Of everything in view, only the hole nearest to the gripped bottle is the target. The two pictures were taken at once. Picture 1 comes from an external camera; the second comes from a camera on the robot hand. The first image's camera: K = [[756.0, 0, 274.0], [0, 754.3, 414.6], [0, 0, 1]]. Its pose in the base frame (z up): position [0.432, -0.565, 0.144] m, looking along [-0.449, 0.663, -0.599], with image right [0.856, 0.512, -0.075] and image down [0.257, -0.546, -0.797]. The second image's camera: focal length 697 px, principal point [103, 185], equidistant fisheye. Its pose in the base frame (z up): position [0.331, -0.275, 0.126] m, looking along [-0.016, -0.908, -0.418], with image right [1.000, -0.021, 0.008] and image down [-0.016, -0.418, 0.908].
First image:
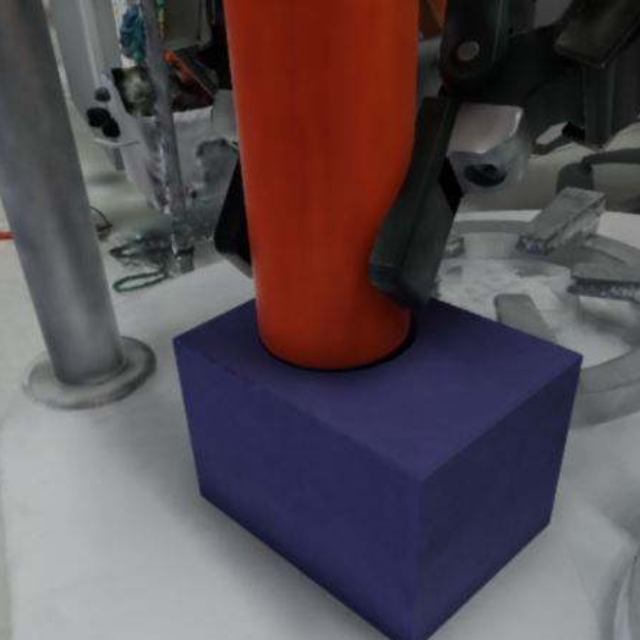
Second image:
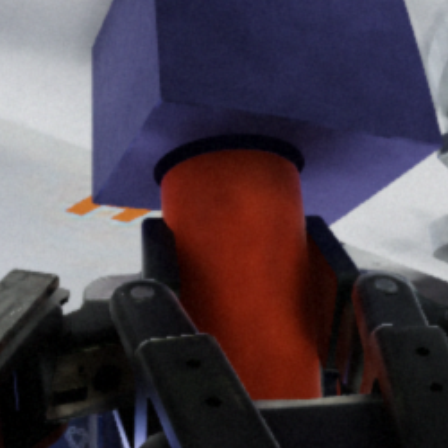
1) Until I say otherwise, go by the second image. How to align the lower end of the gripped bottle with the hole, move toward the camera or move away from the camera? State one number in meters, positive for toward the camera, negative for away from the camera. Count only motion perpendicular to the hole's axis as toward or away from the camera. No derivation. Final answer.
0.0027
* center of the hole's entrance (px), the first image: [337, 328]
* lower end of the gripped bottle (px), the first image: [333, 330]
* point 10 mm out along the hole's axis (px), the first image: [336, 290]
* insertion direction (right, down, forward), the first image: [0.08, 0.80, 0.60]
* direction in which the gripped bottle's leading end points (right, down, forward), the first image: [0.08, 0.79, 0.60]
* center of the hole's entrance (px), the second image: [229, 171]
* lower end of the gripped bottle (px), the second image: [229, 178]
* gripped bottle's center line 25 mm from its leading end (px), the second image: [237, 275]
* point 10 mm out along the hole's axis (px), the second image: [232, 208]
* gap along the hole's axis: 0.0009 m
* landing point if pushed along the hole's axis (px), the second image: [229, 175]
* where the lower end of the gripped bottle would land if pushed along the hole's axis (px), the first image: [334, 333]
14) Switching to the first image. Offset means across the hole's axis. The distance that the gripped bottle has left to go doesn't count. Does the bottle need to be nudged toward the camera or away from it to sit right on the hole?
Away from it
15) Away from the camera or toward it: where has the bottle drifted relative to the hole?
Toward it
